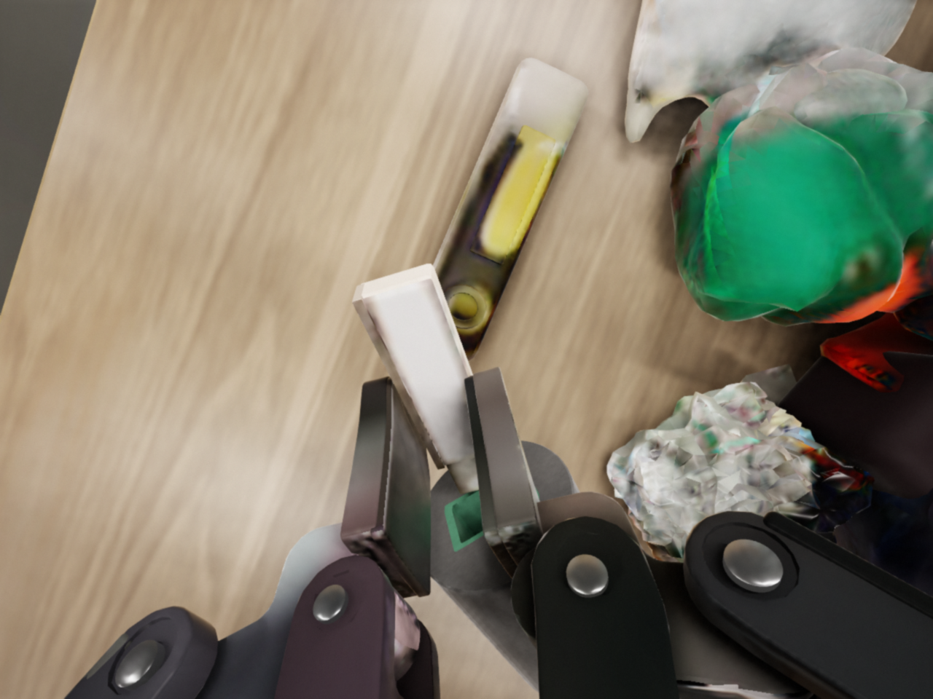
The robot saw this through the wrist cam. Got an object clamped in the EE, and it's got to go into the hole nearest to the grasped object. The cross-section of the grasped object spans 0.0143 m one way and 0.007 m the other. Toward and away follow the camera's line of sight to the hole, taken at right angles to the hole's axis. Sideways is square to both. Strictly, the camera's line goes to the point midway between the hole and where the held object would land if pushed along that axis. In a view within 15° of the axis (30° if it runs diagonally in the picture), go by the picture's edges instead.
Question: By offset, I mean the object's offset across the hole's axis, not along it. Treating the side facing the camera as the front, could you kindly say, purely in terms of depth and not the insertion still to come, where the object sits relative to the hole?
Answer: Behind it
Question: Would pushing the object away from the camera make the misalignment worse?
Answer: Yes
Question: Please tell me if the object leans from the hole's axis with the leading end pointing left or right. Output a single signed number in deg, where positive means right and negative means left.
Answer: -7
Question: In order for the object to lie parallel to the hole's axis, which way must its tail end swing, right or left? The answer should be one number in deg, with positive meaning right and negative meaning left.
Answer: -7
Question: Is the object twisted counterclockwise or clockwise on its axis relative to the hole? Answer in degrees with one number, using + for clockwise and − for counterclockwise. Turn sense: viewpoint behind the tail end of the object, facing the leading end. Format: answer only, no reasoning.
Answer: 12
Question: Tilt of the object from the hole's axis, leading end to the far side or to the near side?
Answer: far side
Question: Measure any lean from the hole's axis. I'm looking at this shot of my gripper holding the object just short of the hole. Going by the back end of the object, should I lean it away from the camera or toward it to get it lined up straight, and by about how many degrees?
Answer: Away from the camera, 9°
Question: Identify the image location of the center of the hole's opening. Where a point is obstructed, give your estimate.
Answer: (490, 504)
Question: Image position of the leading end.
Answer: (481, 482)
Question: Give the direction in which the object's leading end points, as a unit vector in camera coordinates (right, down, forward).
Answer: [0.28, 0.78, 0.57]
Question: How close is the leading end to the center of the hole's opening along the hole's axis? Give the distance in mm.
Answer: 1 mm
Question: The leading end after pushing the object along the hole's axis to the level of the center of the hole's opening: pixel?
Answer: (483, 485)
